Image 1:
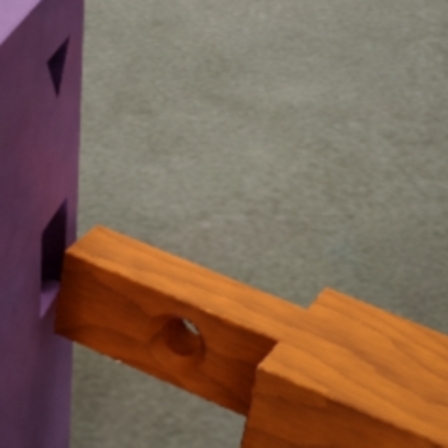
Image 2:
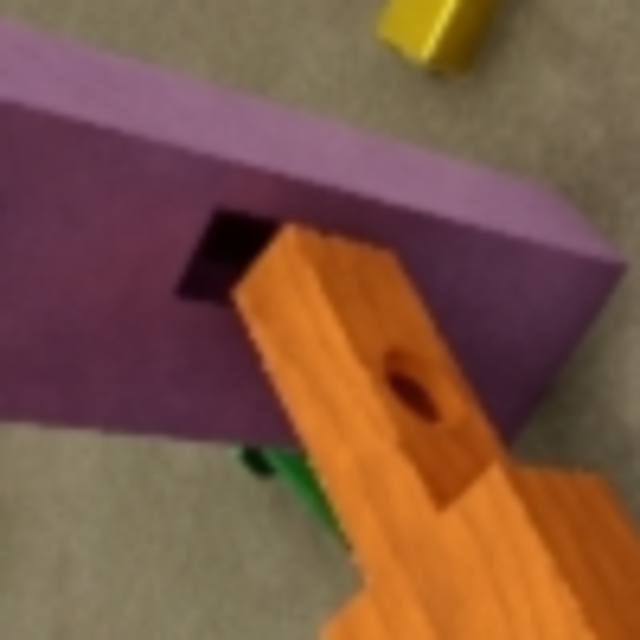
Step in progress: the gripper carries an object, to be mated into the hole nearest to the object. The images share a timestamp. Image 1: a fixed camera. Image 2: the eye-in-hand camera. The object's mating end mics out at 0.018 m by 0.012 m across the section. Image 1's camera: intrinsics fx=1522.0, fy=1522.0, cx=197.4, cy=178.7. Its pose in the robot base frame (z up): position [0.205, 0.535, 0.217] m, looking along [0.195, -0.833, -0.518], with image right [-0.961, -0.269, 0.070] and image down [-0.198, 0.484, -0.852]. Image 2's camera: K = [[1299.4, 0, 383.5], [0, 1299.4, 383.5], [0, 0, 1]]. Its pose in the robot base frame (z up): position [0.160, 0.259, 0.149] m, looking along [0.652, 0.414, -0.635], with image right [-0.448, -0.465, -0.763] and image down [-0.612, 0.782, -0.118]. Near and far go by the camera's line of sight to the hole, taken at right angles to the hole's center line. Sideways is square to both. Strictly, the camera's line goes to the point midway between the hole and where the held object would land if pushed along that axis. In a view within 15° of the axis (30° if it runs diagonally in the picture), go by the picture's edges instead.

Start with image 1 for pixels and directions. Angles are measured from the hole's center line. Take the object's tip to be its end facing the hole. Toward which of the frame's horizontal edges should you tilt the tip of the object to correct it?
Toward the bottom edge

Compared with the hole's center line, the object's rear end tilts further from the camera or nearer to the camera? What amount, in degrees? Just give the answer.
Nearer, 6.9°

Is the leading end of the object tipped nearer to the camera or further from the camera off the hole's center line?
Further

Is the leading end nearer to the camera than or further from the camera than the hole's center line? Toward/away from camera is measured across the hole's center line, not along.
Further

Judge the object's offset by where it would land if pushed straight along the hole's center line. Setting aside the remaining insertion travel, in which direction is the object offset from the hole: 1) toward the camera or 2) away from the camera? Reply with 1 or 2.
2

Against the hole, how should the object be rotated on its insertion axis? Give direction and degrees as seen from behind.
Anticlockwise 3.9°
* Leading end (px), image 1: (75, 278)
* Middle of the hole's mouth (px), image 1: (53, 258)
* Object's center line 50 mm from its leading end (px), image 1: (324, 383)
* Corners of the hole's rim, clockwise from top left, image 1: (67, 195), (64, 281), (40, 320), (41, 232)
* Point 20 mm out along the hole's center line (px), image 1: (160, 281)
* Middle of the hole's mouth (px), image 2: (259, 265)
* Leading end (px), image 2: (313, 271)
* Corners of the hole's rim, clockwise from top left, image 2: (215, 206), (342, 236), (298, 319), (171, 296)
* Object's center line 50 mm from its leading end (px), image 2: (491, 615)
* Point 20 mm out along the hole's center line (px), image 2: (327, 363)
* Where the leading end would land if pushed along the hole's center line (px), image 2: (302, 256)
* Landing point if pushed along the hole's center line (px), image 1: (57, 274)
